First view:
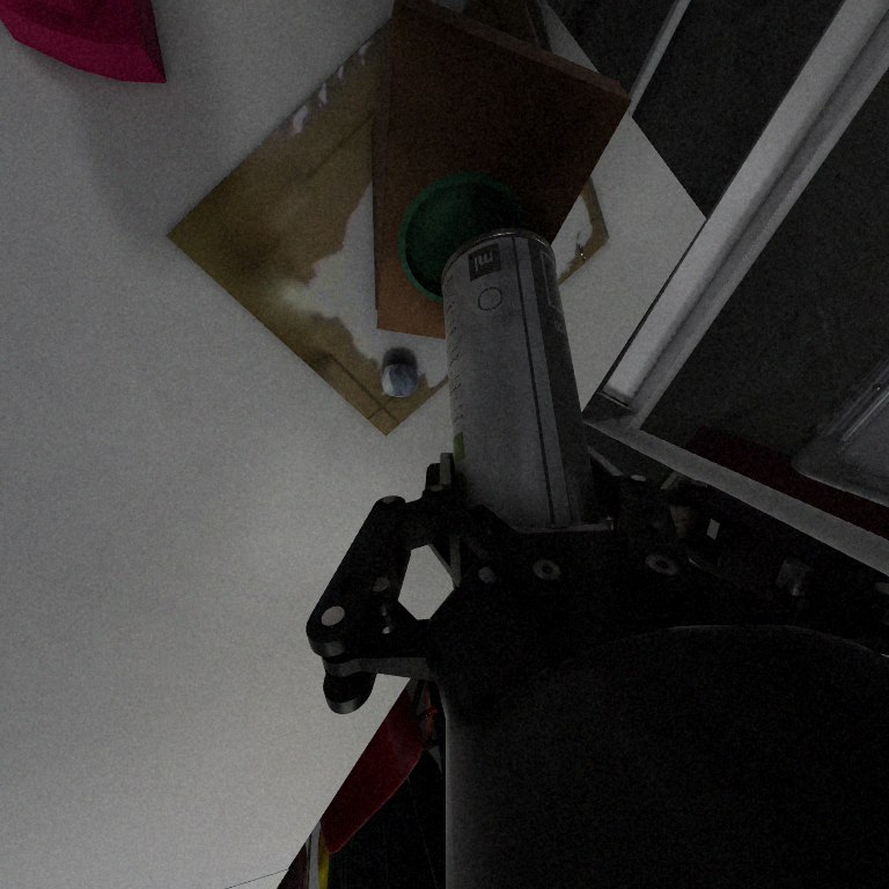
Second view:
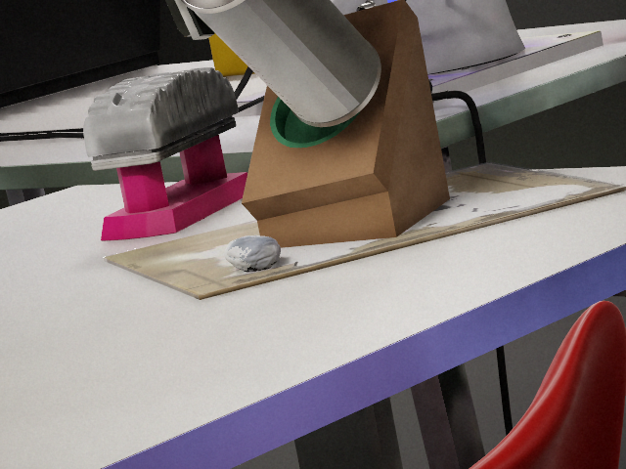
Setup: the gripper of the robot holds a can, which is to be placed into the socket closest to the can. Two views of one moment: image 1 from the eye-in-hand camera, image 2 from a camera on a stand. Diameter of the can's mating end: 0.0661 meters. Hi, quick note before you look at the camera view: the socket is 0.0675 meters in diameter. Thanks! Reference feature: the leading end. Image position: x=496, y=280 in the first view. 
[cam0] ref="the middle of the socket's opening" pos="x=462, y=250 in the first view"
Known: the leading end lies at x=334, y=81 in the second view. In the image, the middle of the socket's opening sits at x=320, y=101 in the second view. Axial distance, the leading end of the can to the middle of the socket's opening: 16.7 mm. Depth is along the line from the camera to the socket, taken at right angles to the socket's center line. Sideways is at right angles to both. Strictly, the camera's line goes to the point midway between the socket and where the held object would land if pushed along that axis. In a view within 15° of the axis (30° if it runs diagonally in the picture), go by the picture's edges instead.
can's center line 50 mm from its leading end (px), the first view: x=505, y=356
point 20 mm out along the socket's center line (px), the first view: x=464, y=273
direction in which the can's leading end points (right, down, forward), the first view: [-0.06, -0.97, 0.24]
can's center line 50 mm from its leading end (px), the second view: x=297, y=42
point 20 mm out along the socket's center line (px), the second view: x=304, y=82
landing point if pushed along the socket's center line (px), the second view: x=347, y=97
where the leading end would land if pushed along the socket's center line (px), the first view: x=493, y=262
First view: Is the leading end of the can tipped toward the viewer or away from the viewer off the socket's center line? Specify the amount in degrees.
toward, 10°
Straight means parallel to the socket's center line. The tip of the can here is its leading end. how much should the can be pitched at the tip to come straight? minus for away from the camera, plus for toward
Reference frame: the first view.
-10°
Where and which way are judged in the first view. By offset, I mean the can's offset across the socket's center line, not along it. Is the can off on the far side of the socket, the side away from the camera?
Yes
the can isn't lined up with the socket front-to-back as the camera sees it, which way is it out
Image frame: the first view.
back, away from the camera
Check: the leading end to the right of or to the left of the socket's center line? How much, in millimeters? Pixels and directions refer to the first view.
right, 17.4 mm
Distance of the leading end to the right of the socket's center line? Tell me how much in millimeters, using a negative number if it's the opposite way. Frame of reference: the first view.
17.4
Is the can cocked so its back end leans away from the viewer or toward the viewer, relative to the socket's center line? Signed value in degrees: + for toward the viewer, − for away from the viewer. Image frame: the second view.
10
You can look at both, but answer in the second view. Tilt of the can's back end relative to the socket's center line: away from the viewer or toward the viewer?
toward
